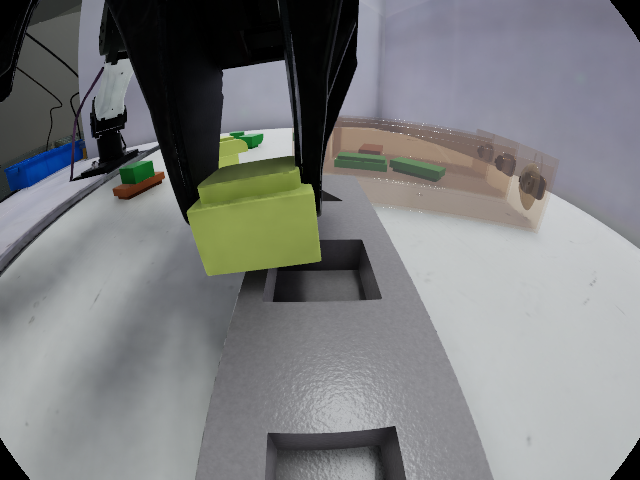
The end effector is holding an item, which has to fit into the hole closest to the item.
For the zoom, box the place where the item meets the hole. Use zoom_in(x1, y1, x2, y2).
zoom_in(70, 20, 440, 390)
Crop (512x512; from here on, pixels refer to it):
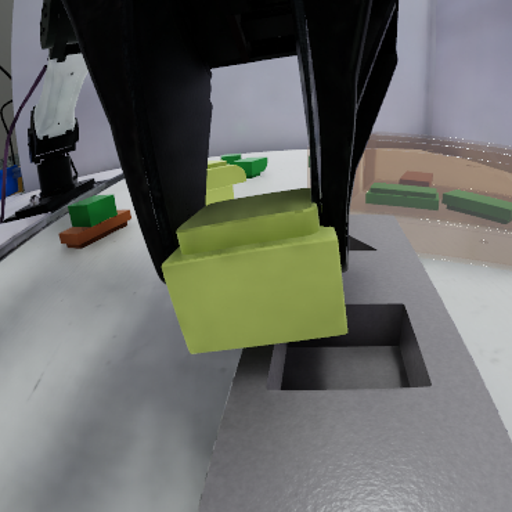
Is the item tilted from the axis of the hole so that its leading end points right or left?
right
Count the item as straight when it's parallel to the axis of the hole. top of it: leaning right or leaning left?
left
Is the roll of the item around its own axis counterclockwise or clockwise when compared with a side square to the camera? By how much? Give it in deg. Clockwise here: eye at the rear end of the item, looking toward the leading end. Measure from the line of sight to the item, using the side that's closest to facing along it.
10° clockwise
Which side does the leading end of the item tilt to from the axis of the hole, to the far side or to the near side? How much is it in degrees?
3° to the near side
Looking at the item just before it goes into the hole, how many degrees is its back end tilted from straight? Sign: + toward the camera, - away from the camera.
-3°
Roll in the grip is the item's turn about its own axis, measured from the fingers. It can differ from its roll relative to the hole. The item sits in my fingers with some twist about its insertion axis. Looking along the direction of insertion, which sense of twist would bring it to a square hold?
Clockwise
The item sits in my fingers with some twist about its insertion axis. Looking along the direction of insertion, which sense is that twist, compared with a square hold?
Counterclockwise
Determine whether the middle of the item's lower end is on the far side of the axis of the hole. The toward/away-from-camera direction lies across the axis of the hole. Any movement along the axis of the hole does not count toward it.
yes
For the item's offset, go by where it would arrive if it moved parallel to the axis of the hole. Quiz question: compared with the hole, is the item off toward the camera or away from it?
Away from it
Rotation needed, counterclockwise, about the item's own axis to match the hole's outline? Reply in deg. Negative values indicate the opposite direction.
-4
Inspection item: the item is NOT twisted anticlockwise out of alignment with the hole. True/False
False
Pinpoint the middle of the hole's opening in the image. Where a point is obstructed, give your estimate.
(346, 340)
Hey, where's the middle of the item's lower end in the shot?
(271, 307)
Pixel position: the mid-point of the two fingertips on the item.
(247, 252)
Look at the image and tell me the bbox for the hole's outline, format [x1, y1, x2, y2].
[265, 303, 432, 389]
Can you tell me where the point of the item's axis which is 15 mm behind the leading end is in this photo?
(259, 245)
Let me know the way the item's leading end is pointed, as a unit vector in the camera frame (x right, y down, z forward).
[0.09, 0.88, 0.46]
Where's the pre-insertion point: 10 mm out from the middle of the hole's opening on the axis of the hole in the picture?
(347, 302)
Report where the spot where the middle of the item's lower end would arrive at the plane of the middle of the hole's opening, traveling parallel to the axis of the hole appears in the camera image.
(274, 332)
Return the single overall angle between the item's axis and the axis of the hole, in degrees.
7
